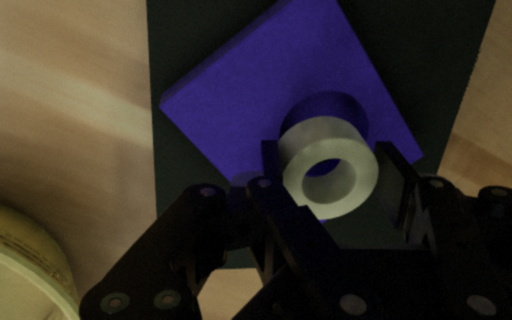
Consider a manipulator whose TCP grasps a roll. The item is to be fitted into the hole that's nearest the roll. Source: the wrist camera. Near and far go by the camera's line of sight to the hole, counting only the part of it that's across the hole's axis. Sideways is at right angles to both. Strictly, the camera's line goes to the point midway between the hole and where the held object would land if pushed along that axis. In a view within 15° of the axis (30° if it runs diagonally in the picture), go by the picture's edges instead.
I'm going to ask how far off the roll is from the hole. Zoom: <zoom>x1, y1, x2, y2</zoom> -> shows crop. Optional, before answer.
<zoom>210, 30, 410, 230</zoom>
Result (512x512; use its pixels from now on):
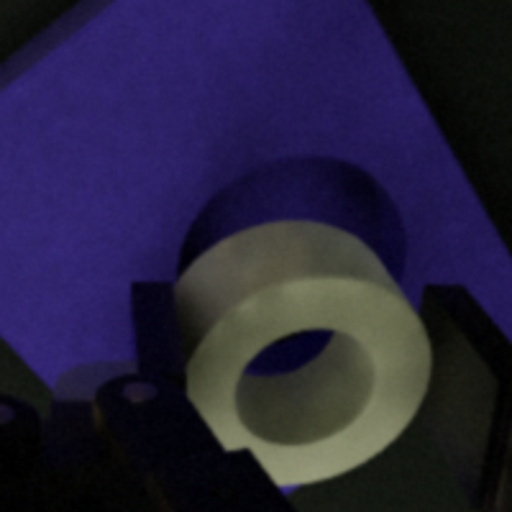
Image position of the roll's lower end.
x=275, y=324
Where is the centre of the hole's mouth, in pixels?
x=292, y=269
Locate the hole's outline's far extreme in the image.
x=347, y=350
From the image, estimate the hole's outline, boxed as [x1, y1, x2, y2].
[177, 154, 406, 372]
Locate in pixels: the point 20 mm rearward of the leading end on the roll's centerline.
x=306, y=390
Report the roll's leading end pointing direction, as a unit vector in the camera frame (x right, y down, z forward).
[-0.13, -0.56, 0.82]
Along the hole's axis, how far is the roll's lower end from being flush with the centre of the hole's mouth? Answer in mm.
13.8 mm
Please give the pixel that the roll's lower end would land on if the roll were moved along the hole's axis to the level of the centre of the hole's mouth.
x=254, y=292
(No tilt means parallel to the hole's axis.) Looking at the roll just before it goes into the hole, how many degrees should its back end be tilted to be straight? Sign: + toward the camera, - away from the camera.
+5°
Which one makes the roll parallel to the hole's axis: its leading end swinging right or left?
left
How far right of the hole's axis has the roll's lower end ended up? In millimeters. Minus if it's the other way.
-8.5
